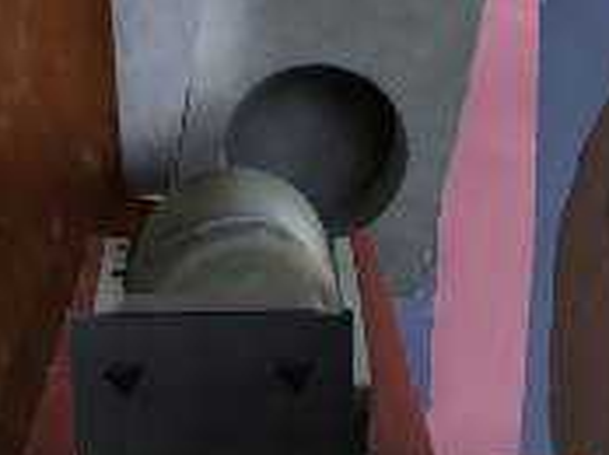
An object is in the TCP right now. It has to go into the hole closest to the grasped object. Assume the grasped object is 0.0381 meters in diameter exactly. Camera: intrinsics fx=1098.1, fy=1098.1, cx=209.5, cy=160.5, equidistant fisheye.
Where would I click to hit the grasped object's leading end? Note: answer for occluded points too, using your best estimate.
(233, 256)

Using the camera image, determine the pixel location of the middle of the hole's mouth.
(314, 156)

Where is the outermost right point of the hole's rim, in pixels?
(408, 144)

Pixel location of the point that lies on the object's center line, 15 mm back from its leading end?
(232, 280)

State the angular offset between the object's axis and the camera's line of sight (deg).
18

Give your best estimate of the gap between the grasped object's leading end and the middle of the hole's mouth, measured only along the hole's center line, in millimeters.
7.5

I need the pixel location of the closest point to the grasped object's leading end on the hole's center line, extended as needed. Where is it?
(317, 168)

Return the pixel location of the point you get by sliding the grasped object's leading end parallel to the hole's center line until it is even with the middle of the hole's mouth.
(233, 241)

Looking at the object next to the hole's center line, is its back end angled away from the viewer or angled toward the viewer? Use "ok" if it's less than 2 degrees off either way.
Toward

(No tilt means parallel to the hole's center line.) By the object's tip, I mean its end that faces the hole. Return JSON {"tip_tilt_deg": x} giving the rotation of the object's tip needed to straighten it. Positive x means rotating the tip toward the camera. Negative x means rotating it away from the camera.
{"tip_tilt_deg": 6}

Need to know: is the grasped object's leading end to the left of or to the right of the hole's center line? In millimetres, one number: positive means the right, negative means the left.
-18.9

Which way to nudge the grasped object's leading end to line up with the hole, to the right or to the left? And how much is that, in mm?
18.9 mm right

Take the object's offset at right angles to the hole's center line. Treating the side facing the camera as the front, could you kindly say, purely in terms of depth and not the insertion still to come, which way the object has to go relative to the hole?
Toward the front

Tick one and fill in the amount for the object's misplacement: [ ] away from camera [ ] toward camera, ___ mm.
Away from camera, 16.7 mm
